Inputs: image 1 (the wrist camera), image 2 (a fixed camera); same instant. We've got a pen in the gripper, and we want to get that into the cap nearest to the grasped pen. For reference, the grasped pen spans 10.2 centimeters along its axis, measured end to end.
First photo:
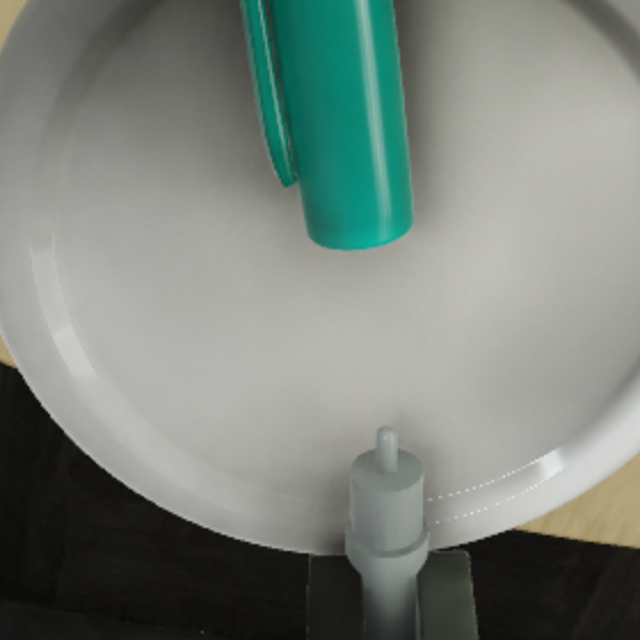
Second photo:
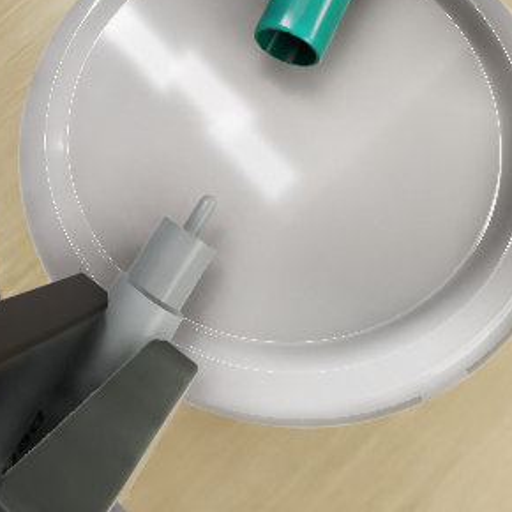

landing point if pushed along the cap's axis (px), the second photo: (285, 47)
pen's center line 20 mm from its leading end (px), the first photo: (387, 548)
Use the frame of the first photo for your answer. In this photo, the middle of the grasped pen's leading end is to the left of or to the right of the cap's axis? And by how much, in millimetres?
0.2 mm left
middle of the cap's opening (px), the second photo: (286, 47)
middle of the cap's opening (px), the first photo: (360, 226)
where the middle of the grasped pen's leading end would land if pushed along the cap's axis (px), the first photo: (358, 226)
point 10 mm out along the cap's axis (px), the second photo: (261, 97)
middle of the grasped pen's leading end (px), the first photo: (386, 427)
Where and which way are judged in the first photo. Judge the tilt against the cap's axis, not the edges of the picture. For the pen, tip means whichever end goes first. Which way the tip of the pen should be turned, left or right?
It should be turned to the left.
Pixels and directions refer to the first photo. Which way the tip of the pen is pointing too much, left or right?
It points too much to the right.
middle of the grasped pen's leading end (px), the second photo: (212, 196)
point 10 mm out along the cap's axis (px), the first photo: (370, 303)
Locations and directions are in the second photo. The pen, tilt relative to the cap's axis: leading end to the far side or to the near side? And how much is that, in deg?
0 deg
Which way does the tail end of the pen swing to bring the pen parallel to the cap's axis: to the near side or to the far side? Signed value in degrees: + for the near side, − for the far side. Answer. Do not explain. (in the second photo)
0
